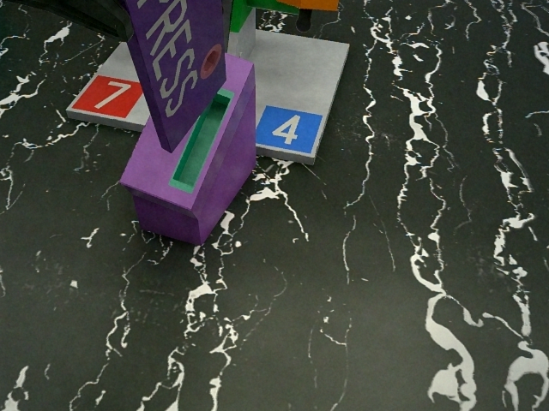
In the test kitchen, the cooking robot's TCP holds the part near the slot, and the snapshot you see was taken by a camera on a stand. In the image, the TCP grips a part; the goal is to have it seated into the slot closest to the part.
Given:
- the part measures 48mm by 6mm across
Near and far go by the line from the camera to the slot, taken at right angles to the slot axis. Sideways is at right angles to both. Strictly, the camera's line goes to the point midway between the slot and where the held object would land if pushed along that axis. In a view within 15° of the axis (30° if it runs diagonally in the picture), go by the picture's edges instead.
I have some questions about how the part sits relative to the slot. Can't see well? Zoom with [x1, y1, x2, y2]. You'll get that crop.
[30, 0, 290, 260]
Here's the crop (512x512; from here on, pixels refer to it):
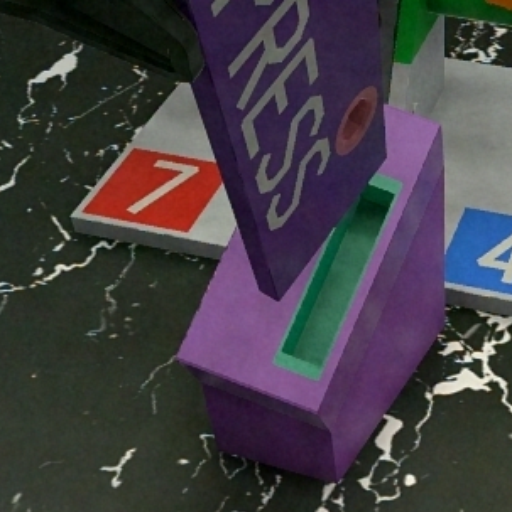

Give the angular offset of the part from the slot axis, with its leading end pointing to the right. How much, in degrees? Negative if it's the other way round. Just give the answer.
-5

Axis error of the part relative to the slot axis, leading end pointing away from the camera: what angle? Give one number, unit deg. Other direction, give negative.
-7

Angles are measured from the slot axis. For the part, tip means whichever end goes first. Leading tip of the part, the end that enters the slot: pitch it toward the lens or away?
Away

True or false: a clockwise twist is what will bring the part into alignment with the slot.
False

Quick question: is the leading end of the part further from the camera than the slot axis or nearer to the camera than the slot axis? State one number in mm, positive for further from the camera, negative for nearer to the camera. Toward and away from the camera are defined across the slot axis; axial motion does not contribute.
1
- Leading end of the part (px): (324, 222)
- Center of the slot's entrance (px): (338, 271)
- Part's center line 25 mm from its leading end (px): (315, 169)
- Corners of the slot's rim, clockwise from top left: (356, 179), (395, 193), (320, 367), (280, 351)
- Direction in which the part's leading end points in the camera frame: [-0.05, 0.33, 0.94]
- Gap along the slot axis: 34 mm
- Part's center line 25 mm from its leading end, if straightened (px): (309, 183)
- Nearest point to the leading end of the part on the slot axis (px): (322, 229)
